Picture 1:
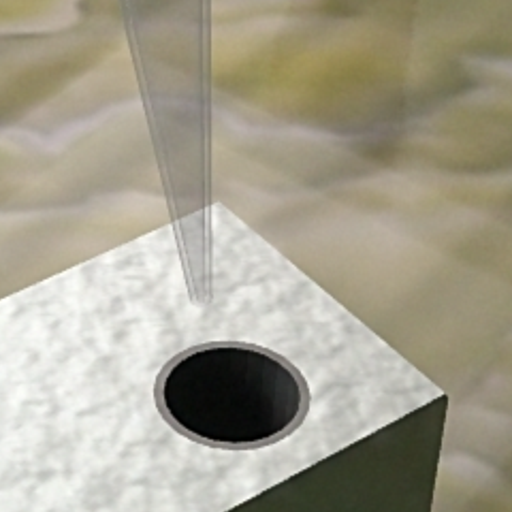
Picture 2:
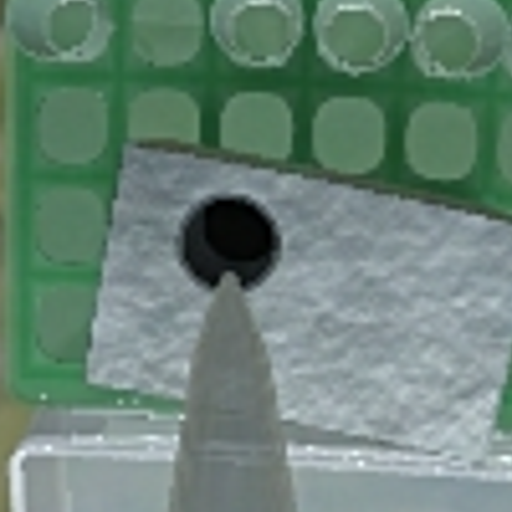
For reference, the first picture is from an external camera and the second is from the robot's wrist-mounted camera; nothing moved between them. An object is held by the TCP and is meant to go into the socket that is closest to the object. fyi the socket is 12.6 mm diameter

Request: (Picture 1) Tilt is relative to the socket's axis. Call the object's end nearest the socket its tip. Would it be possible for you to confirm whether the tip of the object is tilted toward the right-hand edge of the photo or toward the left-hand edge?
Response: It is tilted toward the right-hand edge.

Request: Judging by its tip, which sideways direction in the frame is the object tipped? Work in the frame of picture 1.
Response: Right

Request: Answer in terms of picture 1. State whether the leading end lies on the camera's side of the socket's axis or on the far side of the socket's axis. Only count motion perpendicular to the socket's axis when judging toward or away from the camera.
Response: far side

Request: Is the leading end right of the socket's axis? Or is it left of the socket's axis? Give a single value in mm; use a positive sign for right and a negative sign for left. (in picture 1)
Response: -3.4

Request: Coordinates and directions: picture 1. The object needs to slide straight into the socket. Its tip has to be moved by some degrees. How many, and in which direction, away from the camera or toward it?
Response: 3 degrees, away from the camera.

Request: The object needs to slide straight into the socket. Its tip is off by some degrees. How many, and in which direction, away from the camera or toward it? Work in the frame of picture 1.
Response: 3 degrees, toward the camera.
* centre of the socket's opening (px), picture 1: (231, 394)
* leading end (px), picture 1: (201, 299)
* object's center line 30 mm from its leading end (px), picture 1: (167, 18)
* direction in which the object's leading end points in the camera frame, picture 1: [0.11, 0.82, 0.57]
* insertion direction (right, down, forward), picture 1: [-0.04, 0.79, 0.61]
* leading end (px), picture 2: (229, 279)
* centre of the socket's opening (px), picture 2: (228, 244)
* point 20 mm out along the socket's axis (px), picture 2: (219, 257)
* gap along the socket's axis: 9.6 mm
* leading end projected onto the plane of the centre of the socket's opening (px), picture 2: (232, 272)
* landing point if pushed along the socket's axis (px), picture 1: (196, 376)

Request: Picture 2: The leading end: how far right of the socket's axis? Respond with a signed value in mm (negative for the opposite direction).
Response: 0.6
